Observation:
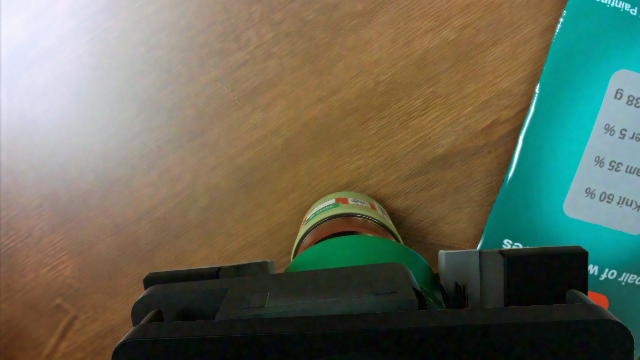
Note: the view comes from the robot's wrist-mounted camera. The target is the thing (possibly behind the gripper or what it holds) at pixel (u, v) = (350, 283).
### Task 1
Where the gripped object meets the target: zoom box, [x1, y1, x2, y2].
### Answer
[190, 60, 490, 360]
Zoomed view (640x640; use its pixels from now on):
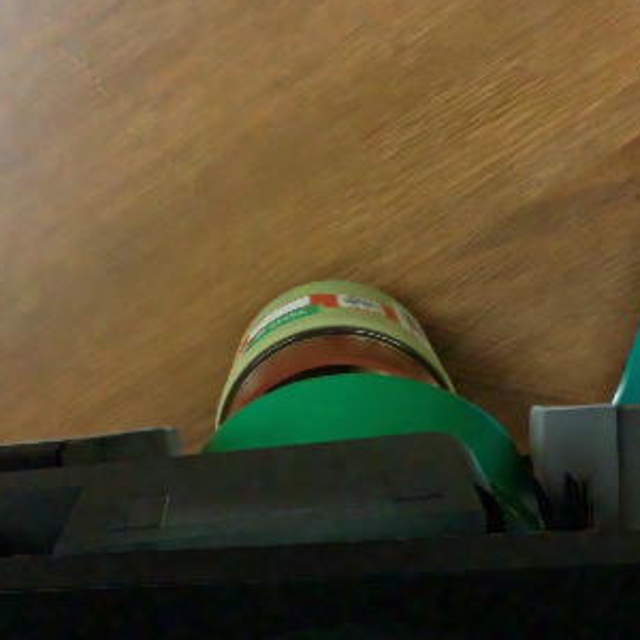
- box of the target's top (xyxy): [220, 357, 466, 588]
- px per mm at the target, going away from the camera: 3.9
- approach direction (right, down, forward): [0.04, -0.18, 0.98]
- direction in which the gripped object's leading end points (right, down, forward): [0.04, -0.50, 0.87]
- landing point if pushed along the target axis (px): (349, 433)
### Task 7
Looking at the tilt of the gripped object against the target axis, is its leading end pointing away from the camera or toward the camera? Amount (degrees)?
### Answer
toward, 20°
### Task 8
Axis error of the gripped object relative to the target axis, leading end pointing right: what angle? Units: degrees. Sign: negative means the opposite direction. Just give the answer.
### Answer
2
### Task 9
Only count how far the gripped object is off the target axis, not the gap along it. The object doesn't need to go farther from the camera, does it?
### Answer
Yes, it does.
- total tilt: 20°
